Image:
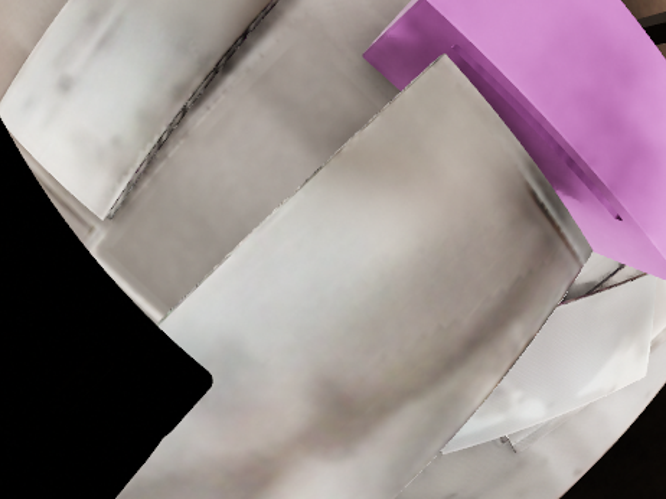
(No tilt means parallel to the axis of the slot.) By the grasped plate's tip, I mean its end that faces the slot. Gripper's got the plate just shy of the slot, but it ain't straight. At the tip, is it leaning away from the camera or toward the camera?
Away
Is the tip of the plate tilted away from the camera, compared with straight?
Yes
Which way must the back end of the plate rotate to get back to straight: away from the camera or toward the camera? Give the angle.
Away from the camera, 16°
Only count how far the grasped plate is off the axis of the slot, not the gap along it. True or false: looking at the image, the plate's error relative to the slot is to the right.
False
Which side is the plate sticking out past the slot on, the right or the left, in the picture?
left
